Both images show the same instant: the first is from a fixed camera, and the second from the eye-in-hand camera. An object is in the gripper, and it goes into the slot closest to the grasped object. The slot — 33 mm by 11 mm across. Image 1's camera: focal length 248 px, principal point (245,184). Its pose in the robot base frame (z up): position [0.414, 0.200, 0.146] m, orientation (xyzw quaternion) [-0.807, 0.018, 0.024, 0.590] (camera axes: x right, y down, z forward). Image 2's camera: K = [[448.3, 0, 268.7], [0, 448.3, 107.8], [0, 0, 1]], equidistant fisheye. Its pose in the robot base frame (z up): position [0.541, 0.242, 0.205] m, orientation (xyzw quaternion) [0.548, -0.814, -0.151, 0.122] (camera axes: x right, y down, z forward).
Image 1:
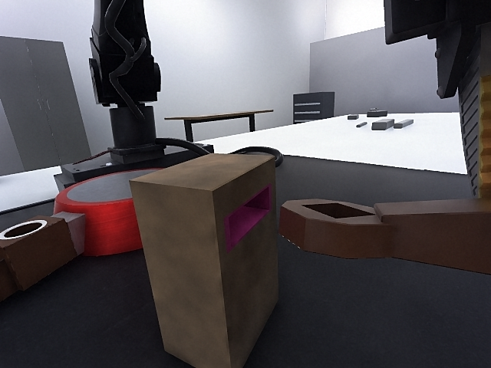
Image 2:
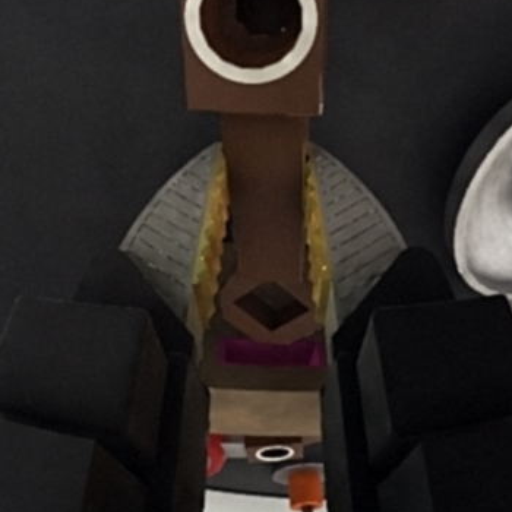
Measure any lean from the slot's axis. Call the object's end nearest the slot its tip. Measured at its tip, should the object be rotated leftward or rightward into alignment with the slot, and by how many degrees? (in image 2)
Leftward, 7°
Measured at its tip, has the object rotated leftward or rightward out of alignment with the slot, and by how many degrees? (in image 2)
Rightward, 7°
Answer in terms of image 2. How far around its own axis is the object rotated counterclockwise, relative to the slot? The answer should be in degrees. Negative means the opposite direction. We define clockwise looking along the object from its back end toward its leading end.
-11
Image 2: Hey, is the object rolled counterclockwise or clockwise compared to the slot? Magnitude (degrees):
11 degrees clockwise
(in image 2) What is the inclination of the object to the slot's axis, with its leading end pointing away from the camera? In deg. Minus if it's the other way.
-1
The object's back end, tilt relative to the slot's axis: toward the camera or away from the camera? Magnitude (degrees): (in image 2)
1 degree away
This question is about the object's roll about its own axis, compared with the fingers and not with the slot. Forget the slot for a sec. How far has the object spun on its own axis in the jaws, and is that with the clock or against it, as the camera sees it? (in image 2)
9 degrees with the clock
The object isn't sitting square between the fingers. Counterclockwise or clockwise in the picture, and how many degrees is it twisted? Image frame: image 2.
Clockwise, 9°
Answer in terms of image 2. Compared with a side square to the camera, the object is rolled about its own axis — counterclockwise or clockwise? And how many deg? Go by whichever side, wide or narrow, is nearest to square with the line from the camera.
9 degrees clockwise
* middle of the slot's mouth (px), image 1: (252,212)
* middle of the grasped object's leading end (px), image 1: (282,216)
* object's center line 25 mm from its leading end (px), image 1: (357,227)
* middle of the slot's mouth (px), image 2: (272,352)
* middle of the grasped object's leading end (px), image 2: (273,332)
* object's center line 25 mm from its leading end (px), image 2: (273,279)
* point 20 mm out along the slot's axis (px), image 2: (279,317)
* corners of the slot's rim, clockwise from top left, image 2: (225,338), (316,341), (319,365), (224,362)
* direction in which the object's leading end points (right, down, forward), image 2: [0.01, 0.94, 0.34]
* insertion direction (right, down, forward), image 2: [-0.11, 0.92, 0.37]
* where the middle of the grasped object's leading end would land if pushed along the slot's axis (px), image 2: (269,353)
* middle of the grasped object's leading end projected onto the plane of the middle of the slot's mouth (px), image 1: (253,211)
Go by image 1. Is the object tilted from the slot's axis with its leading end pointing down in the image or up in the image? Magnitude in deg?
1 degree down
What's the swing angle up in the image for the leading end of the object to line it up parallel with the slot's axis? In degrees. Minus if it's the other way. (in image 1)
+1
